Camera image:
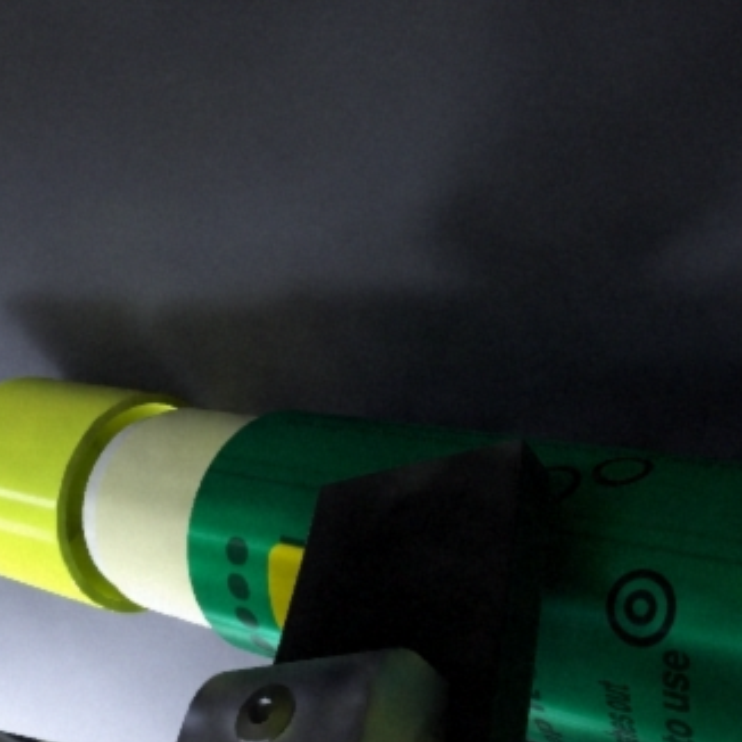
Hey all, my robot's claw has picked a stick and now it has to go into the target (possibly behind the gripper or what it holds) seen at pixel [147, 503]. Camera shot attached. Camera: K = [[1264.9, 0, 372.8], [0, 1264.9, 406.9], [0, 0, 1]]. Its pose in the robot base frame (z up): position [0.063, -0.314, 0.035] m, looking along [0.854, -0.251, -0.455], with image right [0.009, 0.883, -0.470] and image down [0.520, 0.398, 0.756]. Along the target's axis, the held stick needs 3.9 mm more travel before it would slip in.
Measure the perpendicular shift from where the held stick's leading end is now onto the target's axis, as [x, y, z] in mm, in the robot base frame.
[1.4, 0.8, -0.6]

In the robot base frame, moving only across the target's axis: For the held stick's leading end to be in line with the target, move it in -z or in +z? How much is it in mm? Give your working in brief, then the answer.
Move down in the image ≈ 0.2 mm, along [0.41, 0.22, 0.89]
Move away from the camera ≈ 1.7 mm, along [0.78, 0.42, -0.46]
z: 0.2 × 0.89 + 1.7 × -0.46 = -0.6 mm
=> 0.6 mm -z

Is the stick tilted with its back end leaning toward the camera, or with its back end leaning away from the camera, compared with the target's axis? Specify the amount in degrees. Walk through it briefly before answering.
If it were straight, the stick would be seen about 43° from end-on
It's seen about 38° from end-on
Its back end leans 43 - 38 = 5° toward the camera, so its leading end points away from the camera
=> 5 degrees toward

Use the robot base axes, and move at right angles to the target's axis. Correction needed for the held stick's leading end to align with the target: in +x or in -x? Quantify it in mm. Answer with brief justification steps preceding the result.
Move down in the image ≈ 0.2 mm, along [0.41, 0.22, 0.89]
Move away from the camera ≈ 1.7 mm, along [0.78, 0.42, -0.46]
x: 0.2 × 0.41 + 1.7 × 0.78 = 1.4 mm
=> 1.4 mm +x

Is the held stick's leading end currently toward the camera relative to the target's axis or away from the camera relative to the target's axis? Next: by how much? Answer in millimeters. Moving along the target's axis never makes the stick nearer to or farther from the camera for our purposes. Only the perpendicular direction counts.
1.7 mm toward

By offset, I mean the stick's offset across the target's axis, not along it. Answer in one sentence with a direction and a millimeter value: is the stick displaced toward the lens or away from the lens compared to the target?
It is displaced 1.7 mm toward the lens.

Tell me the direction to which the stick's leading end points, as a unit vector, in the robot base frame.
[0.54, -0.84, -0.03]

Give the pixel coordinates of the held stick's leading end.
[158, 504]

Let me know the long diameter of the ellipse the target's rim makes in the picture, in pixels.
202

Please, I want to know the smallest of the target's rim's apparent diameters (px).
150

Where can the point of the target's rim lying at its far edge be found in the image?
[217, 519]

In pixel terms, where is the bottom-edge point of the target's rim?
[123, 602]

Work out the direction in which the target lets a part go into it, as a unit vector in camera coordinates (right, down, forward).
[-0.77, -0.10, 0.62]

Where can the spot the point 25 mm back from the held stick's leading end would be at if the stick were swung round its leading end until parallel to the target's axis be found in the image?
[294, 535]

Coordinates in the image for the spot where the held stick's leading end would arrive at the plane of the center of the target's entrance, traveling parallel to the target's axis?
[139, 500]

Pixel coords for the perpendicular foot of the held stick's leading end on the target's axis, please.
[167, 507]
